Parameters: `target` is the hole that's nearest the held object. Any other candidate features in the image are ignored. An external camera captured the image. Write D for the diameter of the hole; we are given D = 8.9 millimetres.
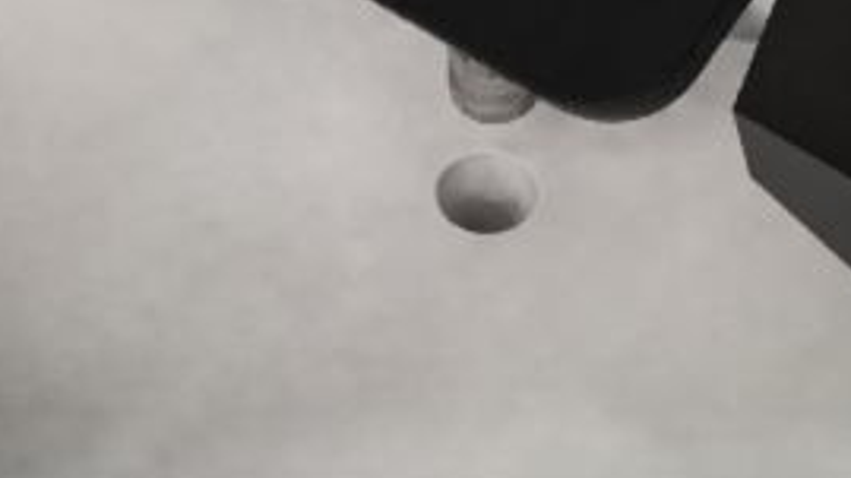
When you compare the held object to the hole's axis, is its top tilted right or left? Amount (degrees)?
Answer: 0°
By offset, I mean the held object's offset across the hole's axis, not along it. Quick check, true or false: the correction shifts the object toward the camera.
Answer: True
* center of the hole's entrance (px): (486, 191)
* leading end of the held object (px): (494, 87)
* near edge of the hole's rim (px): (486, 232)
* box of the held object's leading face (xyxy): [448, 51, 541, 124]
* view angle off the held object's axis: 39°
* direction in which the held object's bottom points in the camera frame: [0.01, 0.62, 0.78]
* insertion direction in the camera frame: [0.01, 0.62, 0.79]
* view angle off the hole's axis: 37°
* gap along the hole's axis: 12.6 mm
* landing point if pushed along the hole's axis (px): (494, 174)
